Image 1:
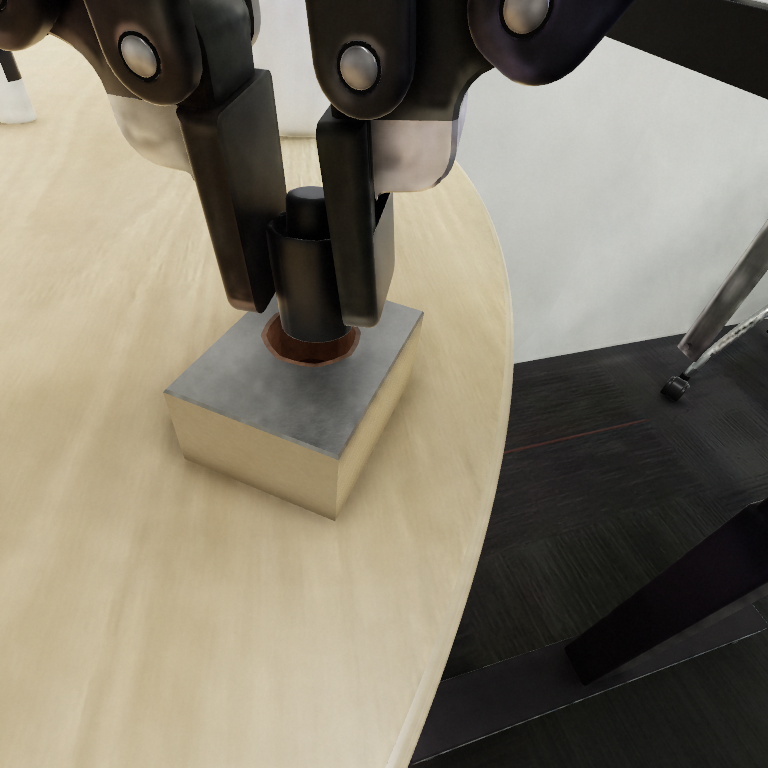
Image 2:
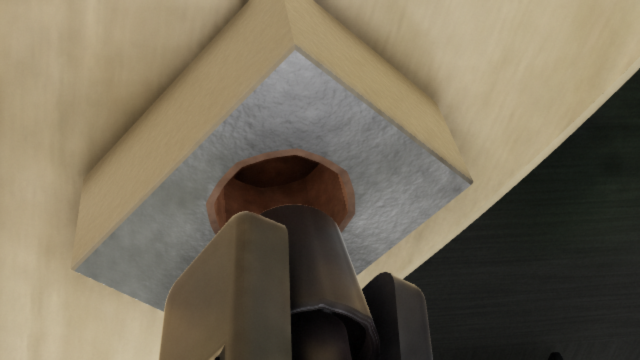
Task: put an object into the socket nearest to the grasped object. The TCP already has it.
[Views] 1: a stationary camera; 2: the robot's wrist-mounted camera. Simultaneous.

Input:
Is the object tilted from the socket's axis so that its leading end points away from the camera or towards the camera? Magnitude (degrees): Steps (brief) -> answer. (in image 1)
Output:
Leading end at (317, 323)
20 mm back along its center line: (314, 236)
If it were straight, that would be at (317, 241)
The difference has a component of 5.5 px away from the camera
At about 2.54 px/mm, that's 5.5 / 2.54 = 2.2 mm
Its back end leans asin(2.2 / 20) = 6° that way, so its leading end points towards the camera
So: 6° towards
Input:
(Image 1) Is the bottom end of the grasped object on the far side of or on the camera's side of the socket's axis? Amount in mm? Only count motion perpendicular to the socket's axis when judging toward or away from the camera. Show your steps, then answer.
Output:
Image 1: leading end at (317, 323), socket at (311, 333)
Image 2: leading end at (289, 246), socket at (282, 208)
Let g be the gap along the axis, d the offset away from image 1's camera, and s the offset to the right in image 1
s ≈ 1.3 mm
In image 1 it looks 2.2 mm out along the axis: 0.78 g + 0.63 d = 2.2
In image 2 it looks 5.7 mm out along the axis: 0.68 g - 0.68 d + 0.27 s = 5.7
Solving: g = 5.1 mm, d = -2.8 mm
So: 2.8 mm to the camera's side
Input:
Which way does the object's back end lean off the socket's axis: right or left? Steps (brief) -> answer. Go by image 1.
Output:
Leading end at (317, 323)
20 mm back along its center line: (314, 236)
If it were straight, that would be at (317, 241)
The difference has a component of 3.8 px left
At about 5.19 px/mm, that's 3.8 / 5.19 = 0.7 mm
Its back end leans asin(0.7 / 20) = 2° that way, so its leading end points right
So: Left
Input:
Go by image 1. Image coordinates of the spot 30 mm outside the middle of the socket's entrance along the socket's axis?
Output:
(310, 210)
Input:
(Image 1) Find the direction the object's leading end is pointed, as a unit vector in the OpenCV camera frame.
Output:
[-0.05, 0.78, 0.62]
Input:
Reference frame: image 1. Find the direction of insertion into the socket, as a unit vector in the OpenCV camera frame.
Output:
[-0.10, 0.71, 0.70]
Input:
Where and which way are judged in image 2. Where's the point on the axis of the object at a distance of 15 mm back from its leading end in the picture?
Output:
(302, 315)
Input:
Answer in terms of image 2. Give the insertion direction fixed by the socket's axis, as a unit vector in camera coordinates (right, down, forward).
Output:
[-0.15, -0.64, 0.76]
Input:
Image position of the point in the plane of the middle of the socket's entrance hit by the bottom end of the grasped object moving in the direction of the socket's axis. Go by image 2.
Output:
(286, 222)
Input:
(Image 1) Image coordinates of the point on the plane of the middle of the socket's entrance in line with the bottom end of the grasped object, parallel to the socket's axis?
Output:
(317, 341)
